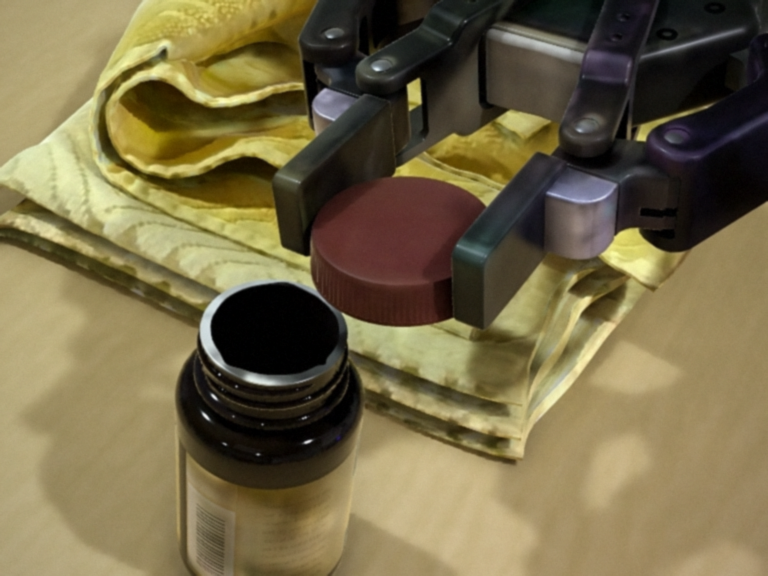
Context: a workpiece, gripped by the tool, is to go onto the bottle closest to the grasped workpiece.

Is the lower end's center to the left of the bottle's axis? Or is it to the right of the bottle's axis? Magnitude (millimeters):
right, 28 mm
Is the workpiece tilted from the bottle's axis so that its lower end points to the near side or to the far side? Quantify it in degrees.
near side, 4°
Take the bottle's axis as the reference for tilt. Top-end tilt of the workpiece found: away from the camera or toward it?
The top end is tilted 4° away from the camera.
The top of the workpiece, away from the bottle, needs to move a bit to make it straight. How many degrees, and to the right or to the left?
7° to the right
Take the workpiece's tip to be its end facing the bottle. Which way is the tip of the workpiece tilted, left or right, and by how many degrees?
Right, 7 degrees
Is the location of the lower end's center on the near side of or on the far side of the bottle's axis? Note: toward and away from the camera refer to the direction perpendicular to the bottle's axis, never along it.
near side
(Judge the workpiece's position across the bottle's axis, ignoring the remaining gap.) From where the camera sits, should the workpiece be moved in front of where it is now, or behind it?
behind
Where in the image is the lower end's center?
(404, 266)
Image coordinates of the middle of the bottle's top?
(274, 329)
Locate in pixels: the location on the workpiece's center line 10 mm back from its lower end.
(403, 229)
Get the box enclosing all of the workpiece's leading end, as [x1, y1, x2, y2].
[311, 211, 498, 327]
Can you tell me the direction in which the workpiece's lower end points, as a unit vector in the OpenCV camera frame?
[0.02, 0.77, 0.63]
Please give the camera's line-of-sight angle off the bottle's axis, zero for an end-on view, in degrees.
45°
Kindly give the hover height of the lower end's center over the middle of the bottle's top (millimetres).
26 mm
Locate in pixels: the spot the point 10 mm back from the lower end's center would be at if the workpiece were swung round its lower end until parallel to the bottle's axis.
(409, 232)
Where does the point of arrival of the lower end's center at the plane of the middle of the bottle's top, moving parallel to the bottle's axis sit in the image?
(392, 345)
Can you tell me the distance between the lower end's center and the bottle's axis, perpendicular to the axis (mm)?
28 mm
